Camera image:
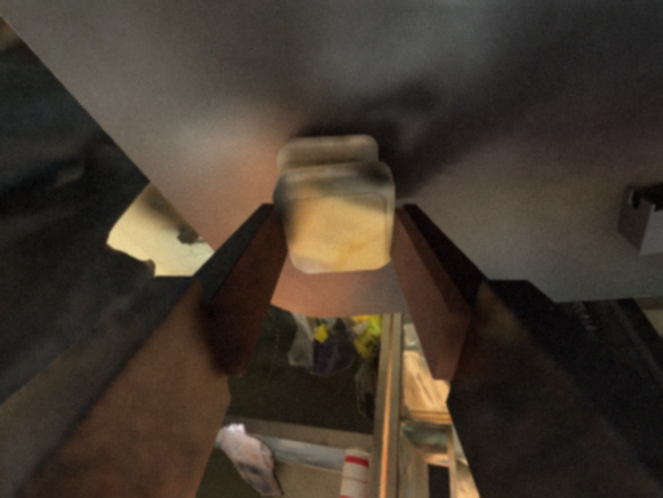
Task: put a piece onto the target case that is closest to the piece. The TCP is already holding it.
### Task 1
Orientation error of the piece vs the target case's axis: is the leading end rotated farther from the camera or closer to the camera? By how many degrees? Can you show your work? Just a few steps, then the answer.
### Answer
Leading end at (337, 211)
10 mm back along its center line: (337, 231)
If it were straight, that would be at (331, 231)
The difference has a component of 1.6 px closer to the camera
At about 2.53 px/mm, that's 1.6 / 2.53 = 0.6 mm
Its rear end leans asin(0.6 / 10) = 3° that way, so its leading end points farther from the camera
Answer: Farther, 3°

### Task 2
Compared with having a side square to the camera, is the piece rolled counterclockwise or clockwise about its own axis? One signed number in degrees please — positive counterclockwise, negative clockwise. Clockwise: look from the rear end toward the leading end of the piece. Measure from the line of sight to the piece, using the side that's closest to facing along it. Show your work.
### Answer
Across its leading end, its midline runs from (287, 216) to (389, 206)
Square to the camera, that would run from (286, 211) to (389, 212)
So it's rolled about 7° counterclockwise
Answer: 7

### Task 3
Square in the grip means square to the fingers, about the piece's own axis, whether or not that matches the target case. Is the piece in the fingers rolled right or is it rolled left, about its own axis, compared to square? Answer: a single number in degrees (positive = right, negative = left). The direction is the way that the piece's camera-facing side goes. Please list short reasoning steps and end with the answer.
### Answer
Across its leading end, its midline runs from (287, 216) to (389, 206)
Square in the fingers, that would run from (286, 211) to (389, 212)
So it's rolled about 7° left
Answer: -7

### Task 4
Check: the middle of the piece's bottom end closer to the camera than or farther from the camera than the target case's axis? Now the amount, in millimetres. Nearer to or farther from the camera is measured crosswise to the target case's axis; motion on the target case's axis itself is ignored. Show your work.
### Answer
Leading end at (337, 211), target case at (326, 199)
Gap along the axis ≈ 7.4 mm
Pushed straight on, it lands at (341, 199)
Its miss has a component of 5.1 px closer to the camera
Scale that way ≈ 2.41 px/mm
Offset = 5.1 / 2.41 = 2.1 mm
Answer: Closer, 2.1 mm

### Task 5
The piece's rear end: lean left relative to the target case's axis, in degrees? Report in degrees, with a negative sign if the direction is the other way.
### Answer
-9

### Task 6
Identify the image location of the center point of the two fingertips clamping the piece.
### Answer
(338, 230)

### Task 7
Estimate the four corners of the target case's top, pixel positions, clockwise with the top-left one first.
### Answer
(275, 158), (368, 156), (370, 234), (294, 231)

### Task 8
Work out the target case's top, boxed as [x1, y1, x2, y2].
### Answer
[275, 156, 370, 234]

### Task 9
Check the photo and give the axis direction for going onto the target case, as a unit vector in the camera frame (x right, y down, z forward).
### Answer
[0.19, -0.68, 0.71]
